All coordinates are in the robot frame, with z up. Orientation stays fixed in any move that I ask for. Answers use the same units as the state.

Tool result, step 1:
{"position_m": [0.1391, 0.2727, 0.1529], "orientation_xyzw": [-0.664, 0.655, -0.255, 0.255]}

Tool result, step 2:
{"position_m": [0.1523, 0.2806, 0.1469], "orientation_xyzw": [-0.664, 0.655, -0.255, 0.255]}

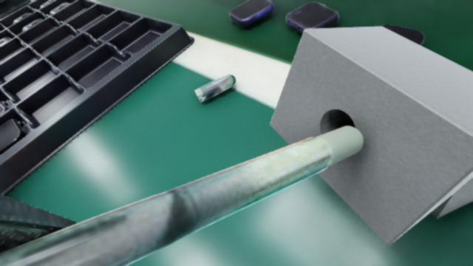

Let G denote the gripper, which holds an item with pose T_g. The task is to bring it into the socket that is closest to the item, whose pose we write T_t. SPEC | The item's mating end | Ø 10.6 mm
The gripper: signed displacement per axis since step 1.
[0.0132, 0.0079, -0.0060]
